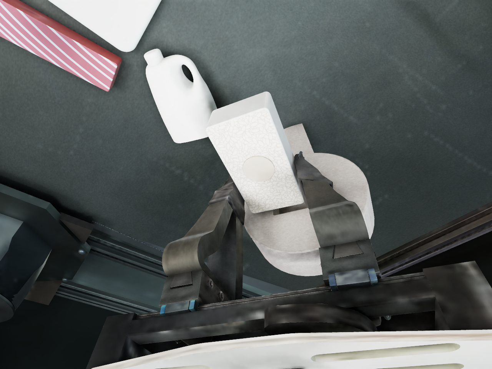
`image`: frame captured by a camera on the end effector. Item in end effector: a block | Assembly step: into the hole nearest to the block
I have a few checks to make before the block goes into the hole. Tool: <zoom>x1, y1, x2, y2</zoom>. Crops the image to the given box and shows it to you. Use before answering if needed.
<zoom>170, 100, 360, 290</zoom>
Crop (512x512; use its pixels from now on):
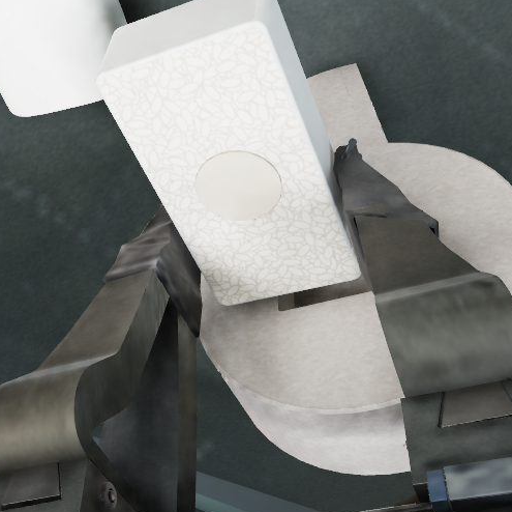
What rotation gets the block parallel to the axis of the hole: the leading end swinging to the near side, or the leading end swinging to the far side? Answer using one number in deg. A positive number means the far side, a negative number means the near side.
5
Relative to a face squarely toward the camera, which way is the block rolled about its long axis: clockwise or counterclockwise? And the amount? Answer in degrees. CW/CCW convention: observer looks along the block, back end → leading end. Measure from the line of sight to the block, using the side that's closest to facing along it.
clockwise, 18 degrees
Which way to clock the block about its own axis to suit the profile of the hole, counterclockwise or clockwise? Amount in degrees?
counterclockwise, 1 degree
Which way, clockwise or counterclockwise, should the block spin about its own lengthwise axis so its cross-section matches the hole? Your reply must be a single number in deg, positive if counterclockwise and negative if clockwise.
1
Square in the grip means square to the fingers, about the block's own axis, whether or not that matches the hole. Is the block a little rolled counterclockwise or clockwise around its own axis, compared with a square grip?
clockwise
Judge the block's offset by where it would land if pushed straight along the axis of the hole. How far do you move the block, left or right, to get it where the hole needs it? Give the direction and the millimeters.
14.1 mm right
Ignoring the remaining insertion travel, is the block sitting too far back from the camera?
Yes.
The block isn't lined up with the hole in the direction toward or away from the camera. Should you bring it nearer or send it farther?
Nearer
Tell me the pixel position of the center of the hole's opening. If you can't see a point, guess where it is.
(351, 260)
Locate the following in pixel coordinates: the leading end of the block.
(291, 265)
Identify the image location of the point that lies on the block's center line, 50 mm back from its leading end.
(218, 104)
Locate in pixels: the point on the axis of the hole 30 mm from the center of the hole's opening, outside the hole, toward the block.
(315, 175)
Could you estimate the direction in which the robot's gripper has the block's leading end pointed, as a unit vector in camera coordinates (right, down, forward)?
[0.38, 0.72, 0.58]
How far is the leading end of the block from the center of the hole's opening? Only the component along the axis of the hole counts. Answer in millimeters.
3.4 mm
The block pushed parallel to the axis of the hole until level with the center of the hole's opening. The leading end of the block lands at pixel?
(295, 273)
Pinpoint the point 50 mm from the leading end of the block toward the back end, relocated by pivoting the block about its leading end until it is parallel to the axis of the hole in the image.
(216, 116)
